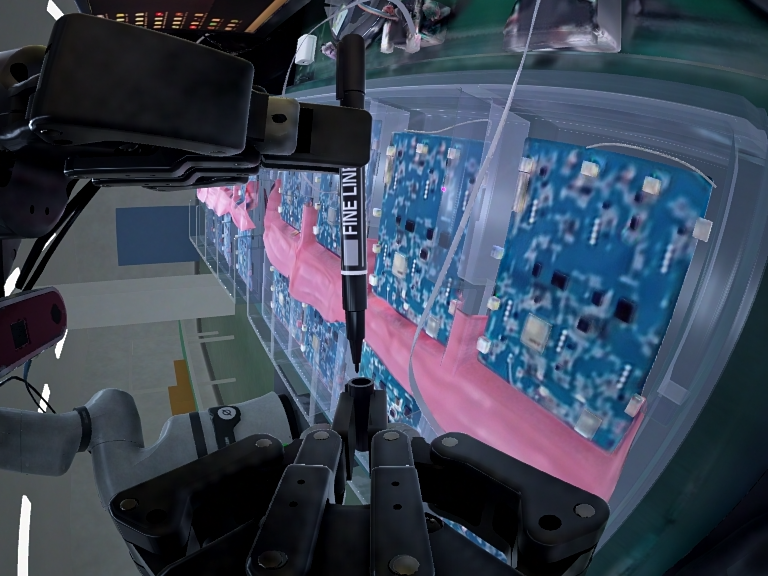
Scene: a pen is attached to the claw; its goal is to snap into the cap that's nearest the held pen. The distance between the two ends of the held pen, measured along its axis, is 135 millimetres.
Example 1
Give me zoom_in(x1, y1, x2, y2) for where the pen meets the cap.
zoom_in(310, 270, 440, 400)
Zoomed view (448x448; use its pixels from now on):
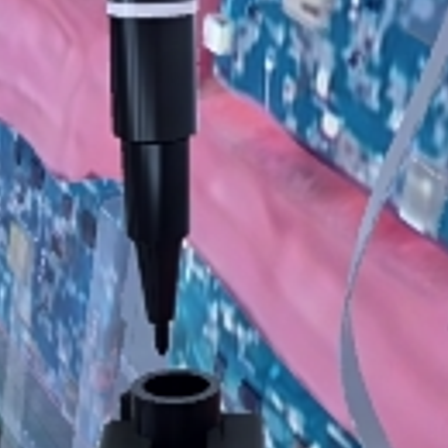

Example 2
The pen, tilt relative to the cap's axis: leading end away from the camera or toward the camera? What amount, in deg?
0 degrees

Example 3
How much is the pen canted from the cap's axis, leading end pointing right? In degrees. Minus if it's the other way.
0

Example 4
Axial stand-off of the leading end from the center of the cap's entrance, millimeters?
6 mm

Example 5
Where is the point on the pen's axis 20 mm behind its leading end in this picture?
(157, 189)

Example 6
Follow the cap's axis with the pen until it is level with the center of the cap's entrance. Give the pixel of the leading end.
(164, 401)

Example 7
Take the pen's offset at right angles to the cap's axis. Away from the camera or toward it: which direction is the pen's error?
Toward the camera.

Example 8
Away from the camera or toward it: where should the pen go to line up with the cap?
Away from it

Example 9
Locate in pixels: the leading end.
(162, 355)
